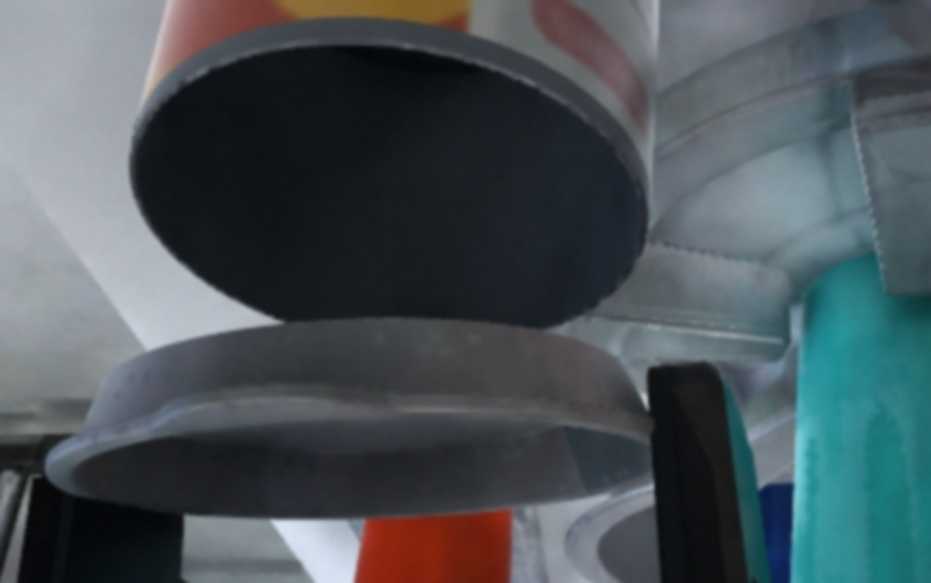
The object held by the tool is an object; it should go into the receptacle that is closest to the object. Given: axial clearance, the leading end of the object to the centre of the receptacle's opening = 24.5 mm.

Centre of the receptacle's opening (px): (385, 223)
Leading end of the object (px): (366, 394)
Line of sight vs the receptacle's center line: 56°
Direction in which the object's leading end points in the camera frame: [-0.03, -0.96, 0.28]
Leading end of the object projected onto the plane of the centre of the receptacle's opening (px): (393, 210)
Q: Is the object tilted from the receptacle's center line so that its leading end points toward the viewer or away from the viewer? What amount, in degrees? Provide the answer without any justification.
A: 12° toward
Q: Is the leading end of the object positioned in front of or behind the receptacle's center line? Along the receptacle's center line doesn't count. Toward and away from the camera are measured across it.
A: In front
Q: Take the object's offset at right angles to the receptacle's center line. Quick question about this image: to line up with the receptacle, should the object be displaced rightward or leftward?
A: It should be displaced leftward.
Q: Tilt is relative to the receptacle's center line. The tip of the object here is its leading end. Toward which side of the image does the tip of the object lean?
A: Left
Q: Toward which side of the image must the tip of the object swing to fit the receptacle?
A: Right
